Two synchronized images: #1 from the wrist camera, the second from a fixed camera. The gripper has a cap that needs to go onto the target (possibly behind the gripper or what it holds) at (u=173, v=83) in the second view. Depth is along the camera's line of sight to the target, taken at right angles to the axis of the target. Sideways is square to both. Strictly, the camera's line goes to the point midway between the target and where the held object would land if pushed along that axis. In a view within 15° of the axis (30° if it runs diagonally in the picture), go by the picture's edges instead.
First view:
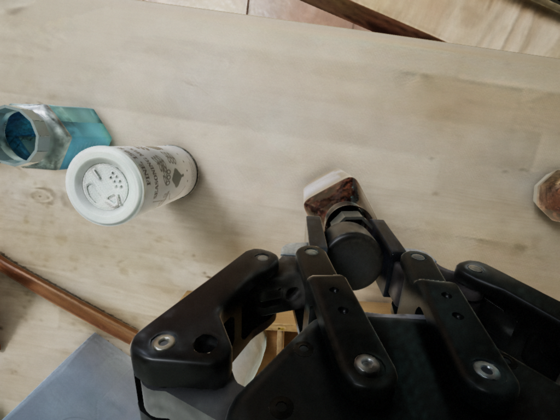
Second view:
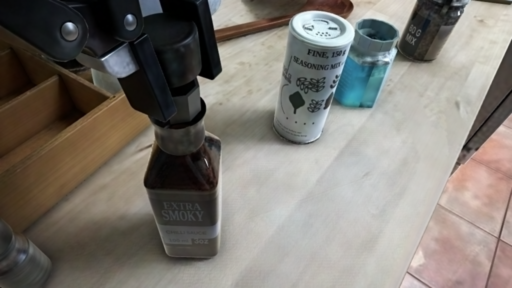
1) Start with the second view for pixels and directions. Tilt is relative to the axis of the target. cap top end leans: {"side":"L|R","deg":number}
{"side":"L","deg":5}
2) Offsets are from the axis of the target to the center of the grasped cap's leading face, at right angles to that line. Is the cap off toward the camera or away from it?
away
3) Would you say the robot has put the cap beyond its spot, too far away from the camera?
Yes
